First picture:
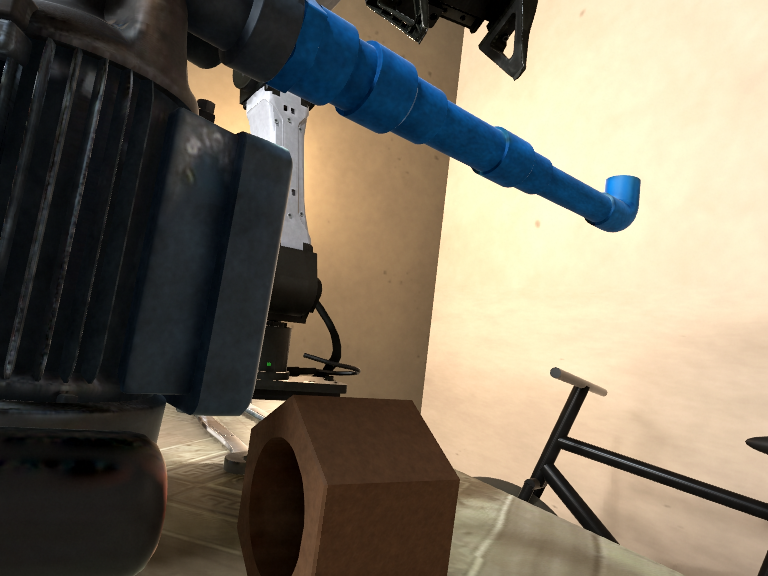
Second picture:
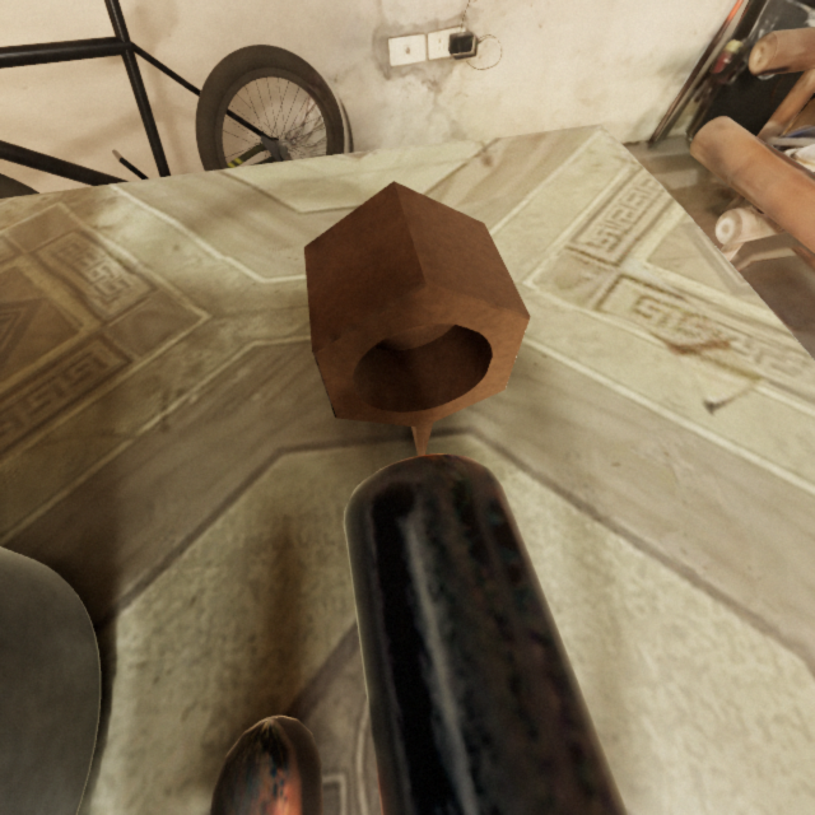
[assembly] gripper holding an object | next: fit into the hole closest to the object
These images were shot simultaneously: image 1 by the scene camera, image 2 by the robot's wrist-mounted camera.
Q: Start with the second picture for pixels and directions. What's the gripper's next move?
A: Move the object 6.2 mm to the right and 1.0 mm further from the camera. Then push it straight in.
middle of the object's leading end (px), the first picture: [156, 504]
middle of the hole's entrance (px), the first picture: [274, 509]
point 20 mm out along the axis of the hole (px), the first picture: [179, 515]
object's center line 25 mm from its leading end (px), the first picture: [13, 507]
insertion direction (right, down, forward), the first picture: [0.85, 0.13, 0.51]
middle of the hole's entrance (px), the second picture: [423, 374]
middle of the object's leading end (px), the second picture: [416, 477]
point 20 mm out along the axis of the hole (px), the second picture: [444, 456]
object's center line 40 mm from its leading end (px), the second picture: [482, 756]
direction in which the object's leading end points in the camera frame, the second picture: [-0.20, -0.81, 0.55]
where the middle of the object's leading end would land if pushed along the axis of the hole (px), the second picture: [395, 378]
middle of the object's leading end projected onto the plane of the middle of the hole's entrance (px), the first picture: [264, 498]

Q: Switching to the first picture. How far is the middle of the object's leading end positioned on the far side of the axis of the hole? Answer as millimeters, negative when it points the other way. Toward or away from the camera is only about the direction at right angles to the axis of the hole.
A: +5.8

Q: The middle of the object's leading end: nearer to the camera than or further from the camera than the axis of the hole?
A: further

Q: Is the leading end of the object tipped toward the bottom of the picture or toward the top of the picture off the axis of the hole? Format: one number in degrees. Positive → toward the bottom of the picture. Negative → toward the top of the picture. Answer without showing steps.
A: +2
